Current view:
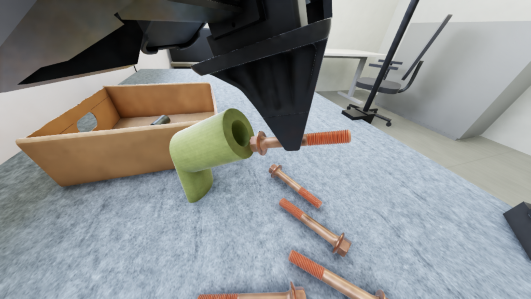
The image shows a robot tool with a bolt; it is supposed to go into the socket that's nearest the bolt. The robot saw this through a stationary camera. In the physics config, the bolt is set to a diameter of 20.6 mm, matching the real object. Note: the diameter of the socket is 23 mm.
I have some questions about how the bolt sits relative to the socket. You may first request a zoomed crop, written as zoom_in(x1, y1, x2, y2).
zoom_in(210, 70, 350, 210)
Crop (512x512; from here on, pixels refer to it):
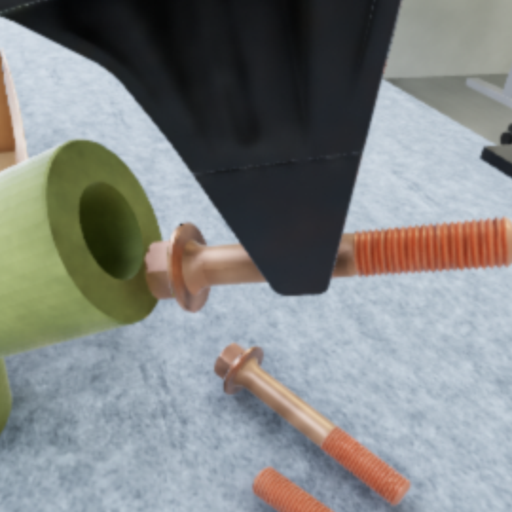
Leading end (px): (158, 270)
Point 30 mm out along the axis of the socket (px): (230, 188)
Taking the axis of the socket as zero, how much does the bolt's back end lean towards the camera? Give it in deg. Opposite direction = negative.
0
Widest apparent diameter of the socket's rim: 103 px
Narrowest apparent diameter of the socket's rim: 56 px
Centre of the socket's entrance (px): (113, 230)
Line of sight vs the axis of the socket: 57 degrees
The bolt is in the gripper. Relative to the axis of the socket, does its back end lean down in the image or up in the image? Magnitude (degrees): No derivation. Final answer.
Down, 11 degrees
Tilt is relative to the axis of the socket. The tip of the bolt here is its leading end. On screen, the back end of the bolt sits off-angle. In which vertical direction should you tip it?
Up
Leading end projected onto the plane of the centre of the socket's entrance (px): (143, 274)
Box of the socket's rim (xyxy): [78, 181, 143, 279]
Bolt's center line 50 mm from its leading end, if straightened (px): (369, 206)
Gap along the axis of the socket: 4.1 mm
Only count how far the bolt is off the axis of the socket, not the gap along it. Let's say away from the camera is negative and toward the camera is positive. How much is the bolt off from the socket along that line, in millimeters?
-6.4 mm
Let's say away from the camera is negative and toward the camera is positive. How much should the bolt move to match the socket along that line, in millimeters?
+6.4 mm
